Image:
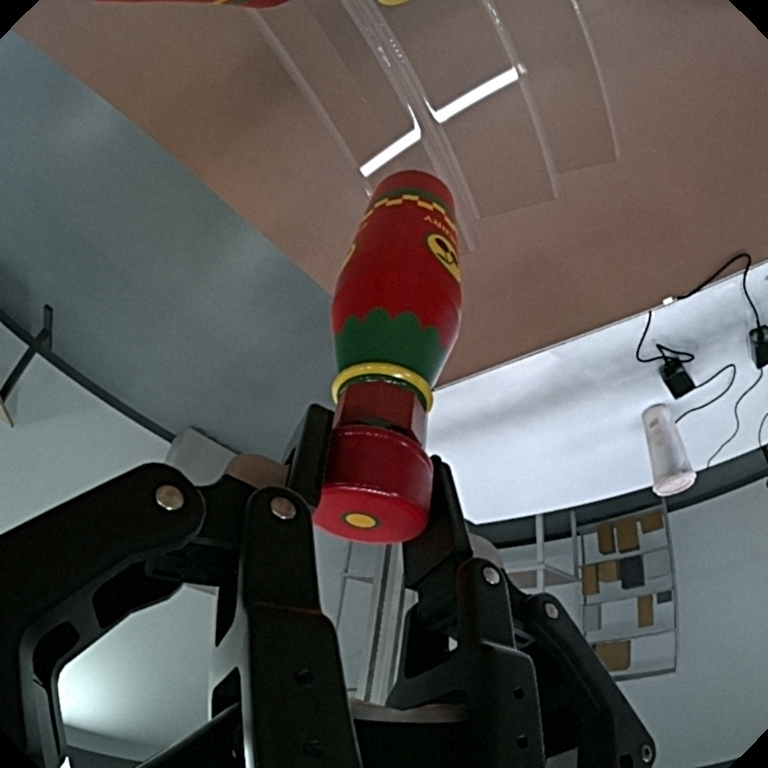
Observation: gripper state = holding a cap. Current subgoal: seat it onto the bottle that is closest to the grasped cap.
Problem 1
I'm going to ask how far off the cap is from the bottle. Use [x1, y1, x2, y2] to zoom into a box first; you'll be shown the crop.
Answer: [270, 350, 510, 590]
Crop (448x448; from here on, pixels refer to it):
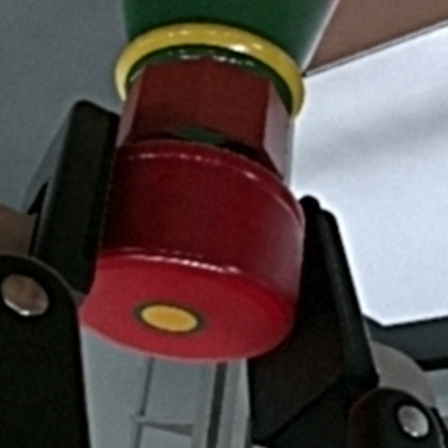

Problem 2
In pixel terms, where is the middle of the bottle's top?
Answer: (196,170)

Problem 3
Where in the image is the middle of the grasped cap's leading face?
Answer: (189,211)

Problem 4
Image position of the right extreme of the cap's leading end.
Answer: (301,230)

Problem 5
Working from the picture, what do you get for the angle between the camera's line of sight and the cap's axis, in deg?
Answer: 56.3

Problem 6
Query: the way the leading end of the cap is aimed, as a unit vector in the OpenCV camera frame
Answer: [0.13, -0.67, 0.73]

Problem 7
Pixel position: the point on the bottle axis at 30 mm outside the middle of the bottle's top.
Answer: (170,336)

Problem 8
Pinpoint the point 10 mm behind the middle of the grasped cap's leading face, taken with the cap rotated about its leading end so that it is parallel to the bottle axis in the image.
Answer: (179,270)

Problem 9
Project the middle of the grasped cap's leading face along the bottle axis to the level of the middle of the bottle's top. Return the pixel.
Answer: (199,150)

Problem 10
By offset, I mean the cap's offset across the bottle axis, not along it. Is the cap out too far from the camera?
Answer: No

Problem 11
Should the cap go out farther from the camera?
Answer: Yes

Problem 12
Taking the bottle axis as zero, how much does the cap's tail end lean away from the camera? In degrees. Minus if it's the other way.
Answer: -9.1

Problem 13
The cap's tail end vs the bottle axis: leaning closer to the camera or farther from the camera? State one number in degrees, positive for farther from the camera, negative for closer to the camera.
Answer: -9.1

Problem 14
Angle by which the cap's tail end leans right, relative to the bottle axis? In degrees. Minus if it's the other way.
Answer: -1.3

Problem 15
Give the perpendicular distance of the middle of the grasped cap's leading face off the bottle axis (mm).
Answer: 6.9
